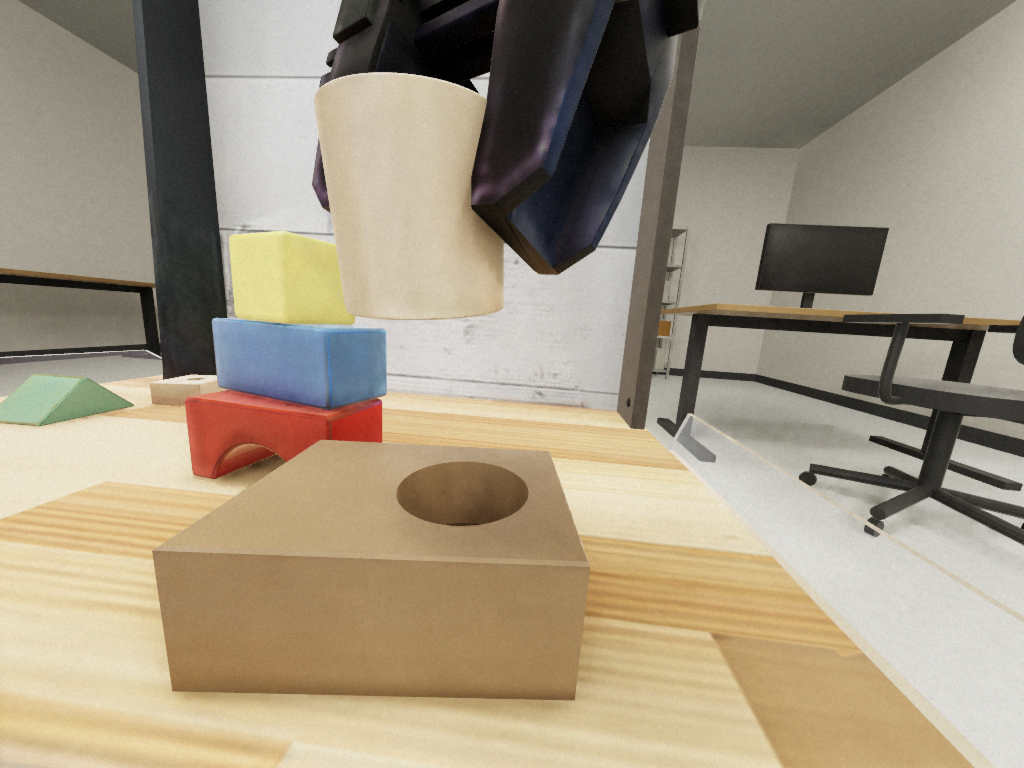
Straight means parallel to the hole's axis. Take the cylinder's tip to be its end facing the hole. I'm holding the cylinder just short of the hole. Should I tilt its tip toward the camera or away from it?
Toward the camera.
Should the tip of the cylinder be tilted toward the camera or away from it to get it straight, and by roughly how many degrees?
Toward the camera, 9°
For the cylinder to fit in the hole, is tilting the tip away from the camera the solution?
No
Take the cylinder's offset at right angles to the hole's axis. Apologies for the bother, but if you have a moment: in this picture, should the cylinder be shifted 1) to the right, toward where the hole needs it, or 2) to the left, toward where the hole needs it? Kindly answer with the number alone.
1
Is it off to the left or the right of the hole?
left
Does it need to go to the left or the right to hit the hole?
right
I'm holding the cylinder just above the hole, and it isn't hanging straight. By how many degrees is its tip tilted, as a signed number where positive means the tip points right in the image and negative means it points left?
5°
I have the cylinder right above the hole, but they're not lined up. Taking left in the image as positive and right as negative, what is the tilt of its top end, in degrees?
5°
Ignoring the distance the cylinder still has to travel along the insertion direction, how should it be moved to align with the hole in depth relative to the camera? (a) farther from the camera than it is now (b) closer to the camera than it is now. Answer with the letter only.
a
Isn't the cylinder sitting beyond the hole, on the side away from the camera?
No
